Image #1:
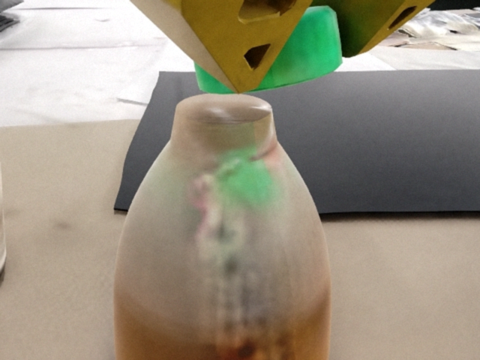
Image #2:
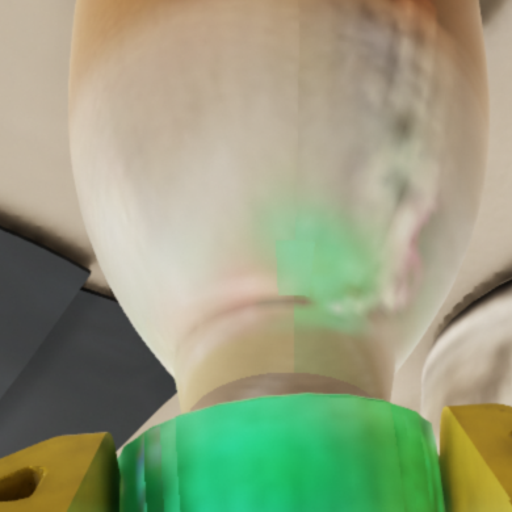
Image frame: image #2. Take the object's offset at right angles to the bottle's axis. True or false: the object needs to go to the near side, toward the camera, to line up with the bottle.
False
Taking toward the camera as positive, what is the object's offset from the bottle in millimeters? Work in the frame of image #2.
15 mm
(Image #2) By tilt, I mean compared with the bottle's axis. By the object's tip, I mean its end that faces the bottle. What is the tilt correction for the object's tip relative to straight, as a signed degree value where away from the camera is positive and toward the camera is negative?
+13°
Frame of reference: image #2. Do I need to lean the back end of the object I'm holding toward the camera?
Yes.
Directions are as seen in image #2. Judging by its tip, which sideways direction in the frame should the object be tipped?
Right
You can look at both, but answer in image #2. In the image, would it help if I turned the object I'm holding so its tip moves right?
Yes
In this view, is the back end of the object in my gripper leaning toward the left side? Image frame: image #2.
No
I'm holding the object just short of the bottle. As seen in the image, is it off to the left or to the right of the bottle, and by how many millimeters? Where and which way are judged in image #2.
To the left, 1 mm
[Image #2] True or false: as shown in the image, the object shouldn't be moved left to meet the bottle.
True
